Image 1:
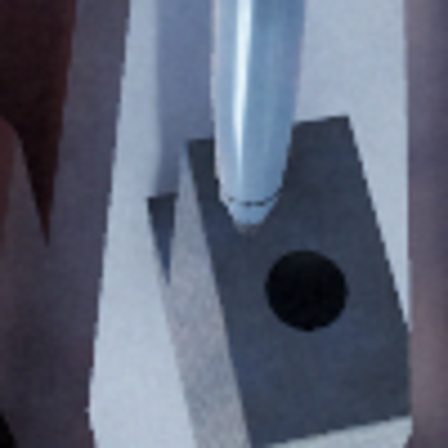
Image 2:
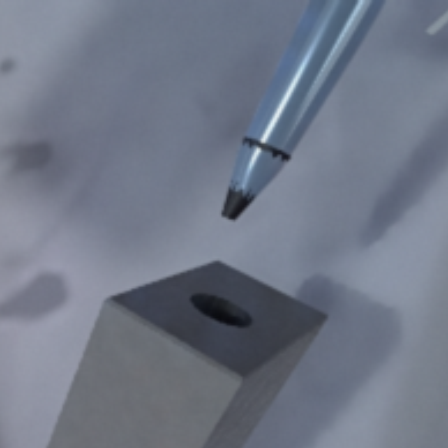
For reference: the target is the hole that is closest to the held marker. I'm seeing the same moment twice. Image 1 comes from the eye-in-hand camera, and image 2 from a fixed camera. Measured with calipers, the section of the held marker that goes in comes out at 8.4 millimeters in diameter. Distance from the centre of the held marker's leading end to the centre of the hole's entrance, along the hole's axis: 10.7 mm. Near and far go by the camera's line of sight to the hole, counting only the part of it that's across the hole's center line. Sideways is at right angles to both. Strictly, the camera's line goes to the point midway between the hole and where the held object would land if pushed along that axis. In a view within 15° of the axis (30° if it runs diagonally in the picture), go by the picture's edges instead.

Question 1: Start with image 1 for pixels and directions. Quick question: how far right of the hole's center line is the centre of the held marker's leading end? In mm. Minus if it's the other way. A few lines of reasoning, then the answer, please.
Leading end at (247, 227), hole at (306, 290)
Gap along the axis ≈ 10.7 mm
Pushed straight in, it lands at (240, 260)
Its miss has a component of 71.9 px left
Scale that way ≈ 8.47 px/mm
Offset = 71.9 / 8.47 = 8.5 mm
So: -8.5
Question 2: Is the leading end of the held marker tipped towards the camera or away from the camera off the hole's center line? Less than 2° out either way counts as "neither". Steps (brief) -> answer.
If it were straight, the held marker would be seen about 21° from end-on
It's seen about 32° from end-on
Its rear end leans 32 - 21 = 11° away from the camera, so its leading end points towards the camera
So: Towards
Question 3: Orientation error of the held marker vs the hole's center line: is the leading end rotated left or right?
Right
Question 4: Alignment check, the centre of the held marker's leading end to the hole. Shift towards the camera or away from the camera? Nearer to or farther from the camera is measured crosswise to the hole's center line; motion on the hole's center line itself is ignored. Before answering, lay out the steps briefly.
Image 1: leading end at (247, 227), hole at (306, 290)
Image 2: leading end at (227, 218), hole at (221, 309)
Let g be the gap along the axis, d the offset away from image 1's camera, and s the offset to the right in image 1
s ≈ -8.5 mm
In image 1 it looks 4.1 mm out along the axis: 0.34 g + 0.94 d + 0.07 s = 4.1
In image 2 it looks 12.3 mm out along the axis: 0.94 g + 0.24 d - 0.23 s = 12.3
Solving: g = 10.7 mm, d = 1.1 mm
So: Towards
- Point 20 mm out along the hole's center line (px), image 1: (328, 228)
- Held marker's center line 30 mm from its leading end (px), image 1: (257, 61)
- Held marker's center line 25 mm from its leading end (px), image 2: (330, 32)
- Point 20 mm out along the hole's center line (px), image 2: (293, 174)
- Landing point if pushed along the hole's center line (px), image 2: (196, 283)
